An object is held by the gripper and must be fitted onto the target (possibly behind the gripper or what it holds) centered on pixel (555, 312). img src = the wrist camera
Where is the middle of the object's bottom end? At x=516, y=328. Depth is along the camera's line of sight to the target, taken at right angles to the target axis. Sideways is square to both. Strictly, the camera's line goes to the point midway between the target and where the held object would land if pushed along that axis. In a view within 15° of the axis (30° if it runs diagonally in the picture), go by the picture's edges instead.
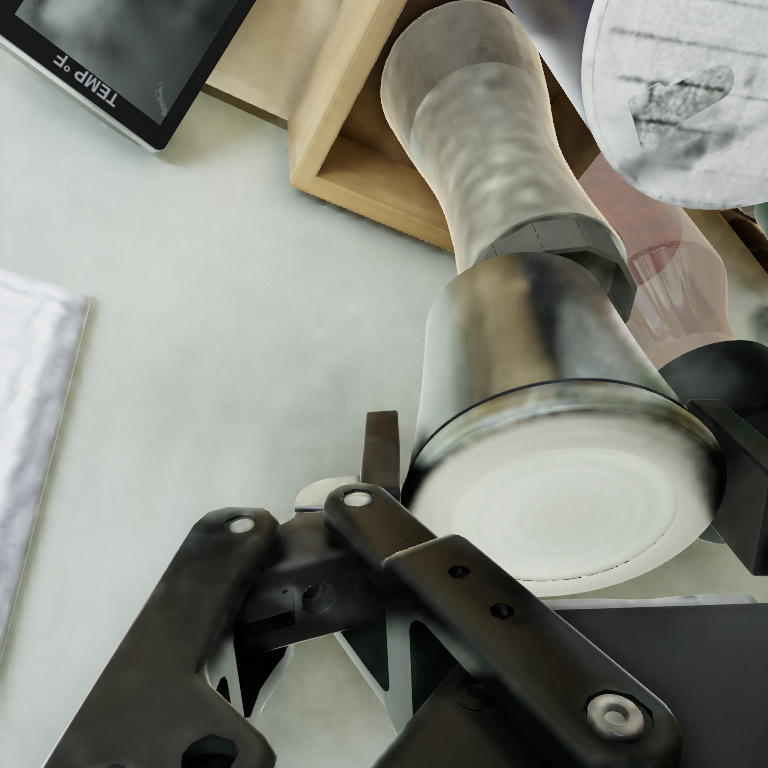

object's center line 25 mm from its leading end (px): x=532, y=394
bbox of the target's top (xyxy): [477, 246, 635, 369]
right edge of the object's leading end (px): x=606, y=297
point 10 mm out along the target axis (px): x=566, y=338
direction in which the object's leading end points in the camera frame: [-0.02, -0.69, 0.72]
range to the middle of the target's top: 19.9 cm
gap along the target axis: 5.5 mm
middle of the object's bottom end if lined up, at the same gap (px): x=561, y=326
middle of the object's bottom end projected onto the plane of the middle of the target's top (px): x=511, y=314

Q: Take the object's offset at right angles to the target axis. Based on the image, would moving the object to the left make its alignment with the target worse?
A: Yes

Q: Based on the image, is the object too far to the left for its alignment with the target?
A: Yes

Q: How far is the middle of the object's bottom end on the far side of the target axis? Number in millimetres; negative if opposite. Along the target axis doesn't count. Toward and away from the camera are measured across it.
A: -5.6

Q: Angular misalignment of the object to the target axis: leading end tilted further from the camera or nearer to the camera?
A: further

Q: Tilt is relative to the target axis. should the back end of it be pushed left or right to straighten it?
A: right

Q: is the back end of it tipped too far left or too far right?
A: left
